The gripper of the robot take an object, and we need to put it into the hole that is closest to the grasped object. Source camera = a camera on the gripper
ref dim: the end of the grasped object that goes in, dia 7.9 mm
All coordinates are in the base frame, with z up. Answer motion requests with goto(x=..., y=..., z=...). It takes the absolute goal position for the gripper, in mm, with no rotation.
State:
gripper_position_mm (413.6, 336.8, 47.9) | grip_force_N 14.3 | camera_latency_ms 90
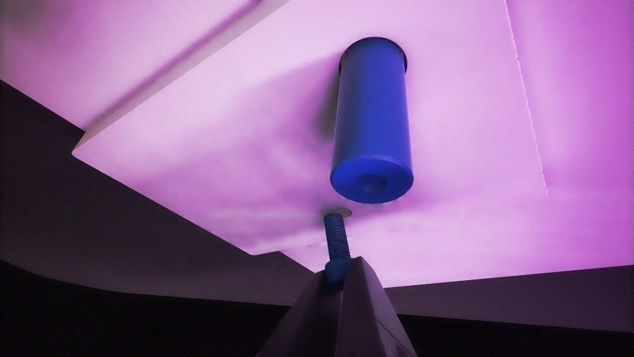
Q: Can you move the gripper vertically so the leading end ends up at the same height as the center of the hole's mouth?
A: goto(x=413.6, y=336.8, z=40.7)
